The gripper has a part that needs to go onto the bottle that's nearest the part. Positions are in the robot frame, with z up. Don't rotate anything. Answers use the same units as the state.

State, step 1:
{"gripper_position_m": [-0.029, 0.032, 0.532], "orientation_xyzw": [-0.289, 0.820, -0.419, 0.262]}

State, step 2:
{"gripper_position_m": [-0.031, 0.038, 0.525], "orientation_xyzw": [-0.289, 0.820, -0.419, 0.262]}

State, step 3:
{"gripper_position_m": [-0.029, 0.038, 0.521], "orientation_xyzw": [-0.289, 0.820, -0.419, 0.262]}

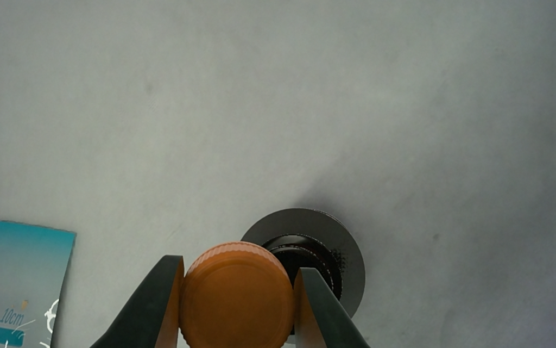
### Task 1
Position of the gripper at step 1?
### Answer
[-0.029, 0.032, 0.532]

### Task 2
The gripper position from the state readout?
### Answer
[-0.029, 0.038, 0.521]

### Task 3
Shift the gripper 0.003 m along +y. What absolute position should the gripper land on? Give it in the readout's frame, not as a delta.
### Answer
[-0.029, 0.041, 0.521]
